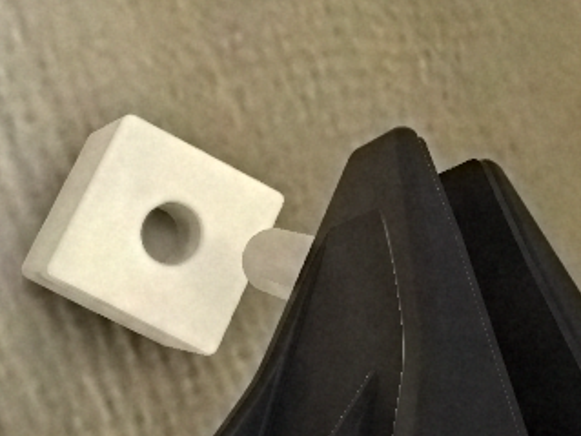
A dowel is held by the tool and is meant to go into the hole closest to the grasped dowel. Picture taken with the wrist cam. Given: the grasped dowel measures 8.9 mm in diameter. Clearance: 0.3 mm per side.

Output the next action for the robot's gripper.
Swing the dowel's back end 6° toward the top of the picture and 3° further from the camera, pivoting on its leading end. Move the dowel 4.8 mm toward the top of the picture and 6.4 mm nearer to the camera. Then push it straight in.
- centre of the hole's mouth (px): [172, 233]
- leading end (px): [271, 259]
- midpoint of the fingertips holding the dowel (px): [422, 154]
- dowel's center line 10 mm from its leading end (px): [295, 267]
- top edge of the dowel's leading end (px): [271, 227]
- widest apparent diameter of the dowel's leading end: 64 px
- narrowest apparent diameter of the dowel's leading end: 60 px
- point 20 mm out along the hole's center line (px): [210, 229]
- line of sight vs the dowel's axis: 19°
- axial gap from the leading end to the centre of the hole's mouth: 27.5 mm
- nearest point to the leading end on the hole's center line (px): [226, 227]
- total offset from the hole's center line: 8.0 mm
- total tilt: 6°
